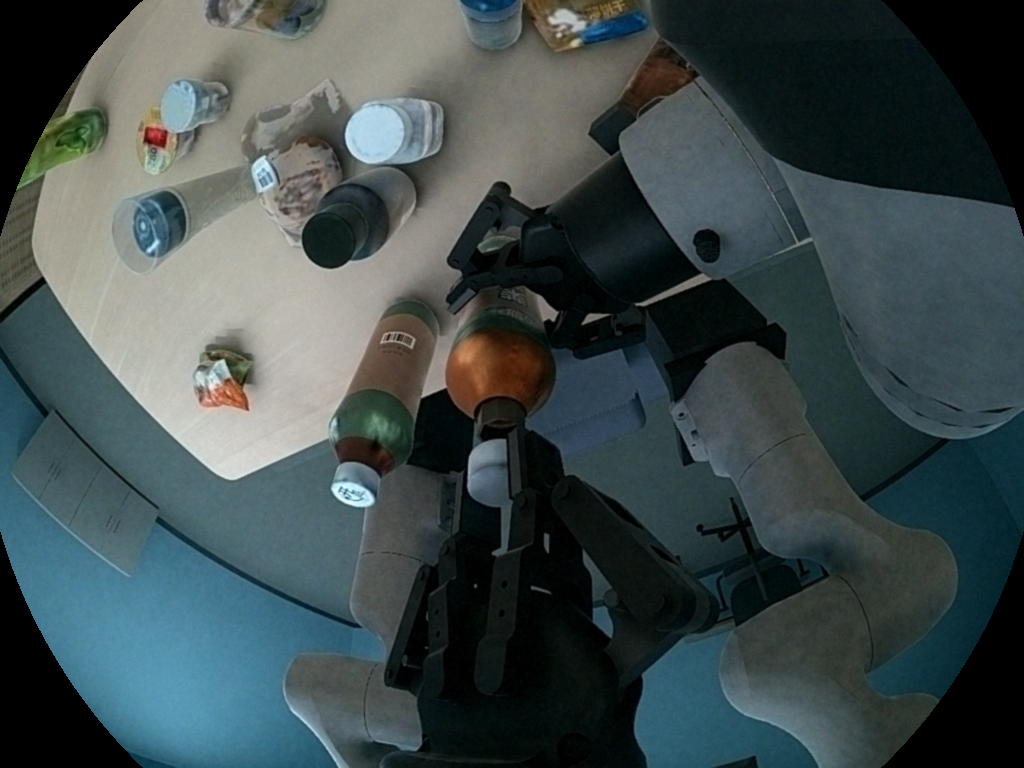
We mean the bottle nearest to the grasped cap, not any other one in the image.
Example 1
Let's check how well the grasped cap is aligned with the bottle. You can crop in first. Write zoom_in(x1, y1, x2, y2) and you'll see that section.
zoom_in(420, 390, 550, 520)
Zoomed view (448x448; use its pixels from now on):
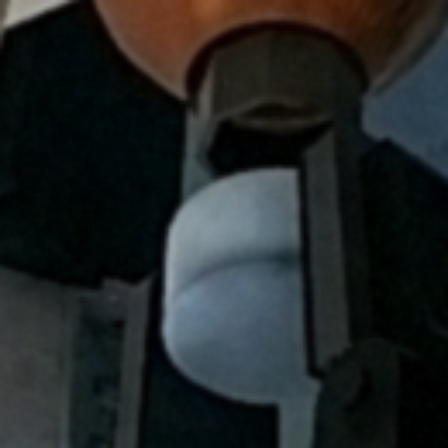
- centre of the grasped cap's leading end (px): (277, 242)
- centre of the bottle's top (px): (278, 154)
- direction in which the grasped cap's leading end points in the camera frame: [-0.05, -0.59, 0.81]
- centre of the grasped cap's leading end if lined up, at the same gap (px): (278, 242)
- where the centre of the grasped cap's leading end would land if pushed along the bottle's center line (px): (277, 153)
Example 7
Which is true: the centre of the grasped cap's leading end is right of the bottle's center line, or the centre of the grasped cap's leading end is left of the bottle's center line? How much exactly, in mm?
left, 0.2 mm
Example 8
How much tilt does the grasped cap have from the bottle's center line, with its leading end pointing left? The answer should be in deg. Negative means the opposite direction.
1
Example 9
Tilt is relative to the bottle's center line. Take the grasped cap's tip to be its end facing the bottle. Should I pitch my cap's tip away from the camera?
No.
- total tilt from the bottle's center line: 5°
